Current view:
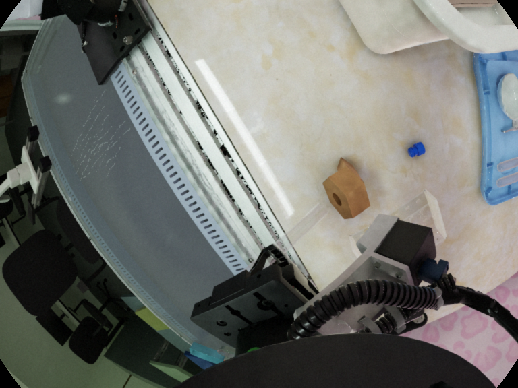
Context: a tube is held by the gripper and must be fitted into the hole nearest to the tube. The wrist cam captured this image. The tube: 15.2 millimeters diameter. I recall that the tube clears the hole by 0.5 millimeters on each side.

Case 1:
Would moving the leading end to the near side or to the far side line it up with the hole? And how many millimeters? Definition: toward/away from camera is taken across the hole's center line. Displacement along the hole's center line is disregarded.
Unclear from this view: somewhere between 9.0 mm to the near side and 5.0 mm to the far side. A closer look or another angle would help.

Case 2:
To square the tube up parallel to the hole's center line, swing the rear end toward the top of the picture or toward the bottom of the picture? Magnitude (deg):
11° up

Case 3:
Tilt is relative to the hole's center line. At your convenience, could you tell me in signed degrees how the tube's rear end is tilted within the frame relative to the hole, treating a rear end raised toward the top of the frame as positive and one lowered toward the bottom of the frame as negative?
-11°
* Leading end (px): (323, 208)
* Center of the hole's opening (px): (337, 199)
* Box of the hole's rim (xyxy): [332, 192, 341, 205]
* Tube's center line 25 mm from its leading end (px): (305, 224)
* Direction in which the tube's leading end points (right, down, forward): [0.75, -0.65, 0.08]
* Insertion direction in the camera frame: [0.86, -0.50, 0.03]
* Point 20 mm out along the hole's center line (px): (321, 209)
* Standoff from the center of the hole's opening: 19.1 mm
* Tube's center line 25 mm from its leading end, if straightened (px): (303, 220)
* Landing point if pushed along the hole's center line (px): (337, 198)
